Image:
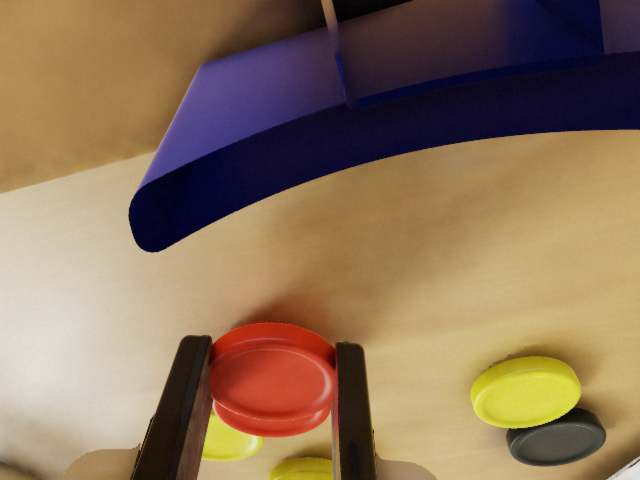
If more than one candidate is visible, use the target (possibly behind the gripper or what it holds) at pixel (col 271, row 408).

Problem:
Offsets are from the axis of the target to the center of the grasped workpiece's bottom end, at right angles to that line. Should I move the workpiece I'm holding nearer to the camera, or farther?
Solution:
I should move it farther.
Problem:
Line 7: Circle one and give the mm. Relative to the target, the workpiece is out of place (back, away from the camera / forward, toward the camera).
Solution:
Forward, toward the camera, 19 mm
